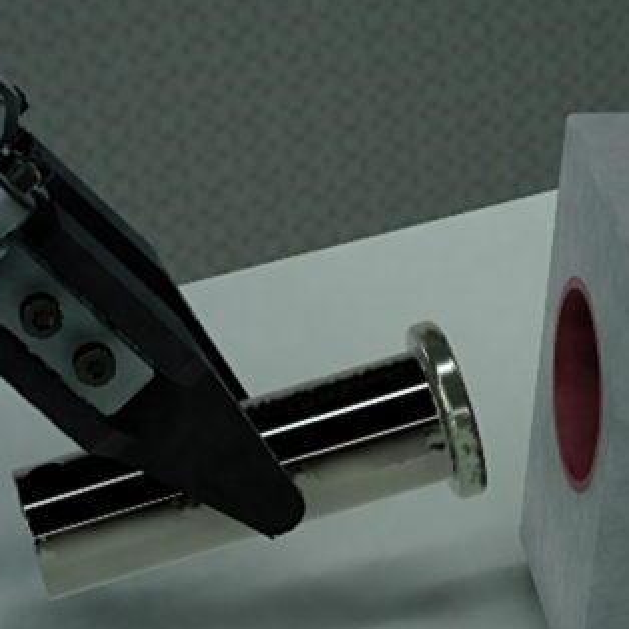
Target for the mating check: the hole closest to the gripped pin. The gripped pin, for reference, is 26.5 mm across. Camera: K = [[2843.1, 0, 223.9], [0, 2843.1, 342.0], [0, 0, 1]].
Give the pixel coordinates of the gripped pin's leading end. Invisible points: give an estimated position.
(459, 405)
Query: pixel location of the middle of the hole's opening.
(576, 384)
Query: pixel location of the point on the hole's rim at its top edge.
(573, 287)
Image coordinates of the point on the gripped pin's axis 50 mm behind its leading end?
(128, 505)
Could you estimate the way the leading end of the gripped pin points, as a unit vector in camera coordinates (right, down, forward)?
[0.96, -0.29, 0.06]
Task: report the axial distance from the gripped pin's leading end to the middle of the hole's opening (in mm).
13 mm
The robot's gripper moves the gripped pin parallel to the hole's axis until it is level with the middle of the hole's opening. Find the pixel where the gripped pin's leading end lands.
(550, 403)
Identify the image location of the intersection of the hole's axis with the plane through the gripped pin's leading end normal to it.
(481, 387)
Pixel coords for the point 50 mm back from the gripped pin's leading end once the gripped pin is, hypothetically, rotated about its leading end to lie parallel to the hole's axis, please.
(115, 413)
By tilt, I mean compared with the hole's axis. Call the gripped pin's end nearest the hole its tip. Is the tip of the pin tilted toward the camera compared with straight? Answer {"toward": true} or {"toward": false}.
{"toward": true}
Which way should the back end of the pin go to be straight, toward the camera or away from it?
Toward the camera, by 3.0°.
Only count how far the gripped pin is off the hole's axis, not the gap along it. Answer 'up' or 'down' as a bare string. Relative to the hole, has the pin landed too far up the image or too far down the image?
down
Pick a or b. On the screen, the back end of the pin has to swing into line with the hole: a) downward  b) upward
b
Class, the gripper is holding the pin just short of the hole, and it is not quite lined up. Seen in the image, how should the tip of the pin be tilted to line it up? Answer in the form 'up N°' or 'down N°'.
down 15.4°
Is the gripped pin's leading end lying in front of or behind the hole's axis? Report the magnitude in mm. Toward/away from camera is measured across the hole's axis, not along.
Behind, 16 mm
